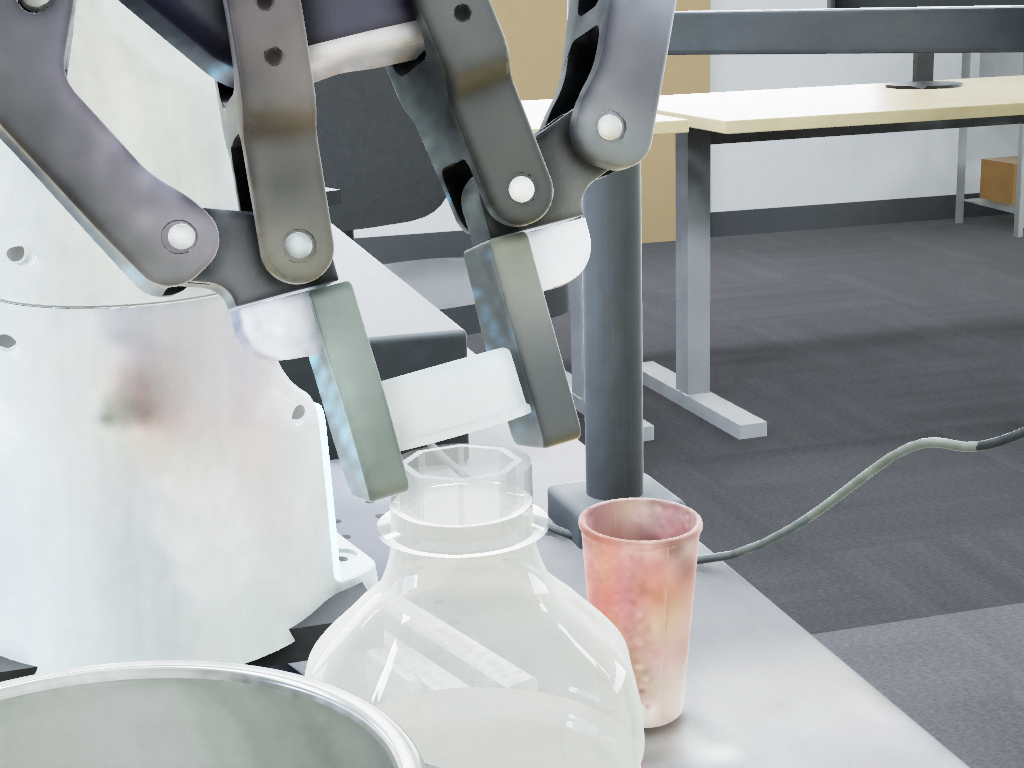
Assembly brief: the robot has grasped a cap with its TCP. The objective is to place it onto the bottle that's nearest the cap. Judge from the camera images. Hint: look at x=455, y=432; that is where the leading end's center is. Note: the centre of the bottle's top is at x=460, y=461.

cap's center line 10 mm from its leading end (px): x=439, y=378
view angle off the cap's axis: 87°
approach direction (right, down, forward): [0.03, 0.97, 0.25]
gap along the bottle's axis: 0.53 cm
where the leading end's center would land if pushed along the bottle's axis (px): x=456, y=461

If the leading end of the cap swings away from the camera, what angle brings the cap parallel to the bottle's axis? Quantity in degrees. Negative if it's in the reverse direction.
+13

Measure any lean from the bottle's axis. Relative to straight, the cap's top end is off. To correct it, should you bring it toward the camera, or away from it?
toward

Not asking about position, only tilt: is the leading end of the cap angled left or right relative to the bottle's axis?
right

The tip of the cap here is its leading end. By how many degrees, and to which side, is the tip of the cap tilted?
13° to the right

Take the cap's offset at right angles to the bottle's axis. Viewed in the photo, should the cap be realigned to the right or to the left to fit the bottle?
Right

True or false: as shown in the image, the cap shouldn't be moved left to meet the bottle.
True
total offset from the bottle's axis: 0.08 cm
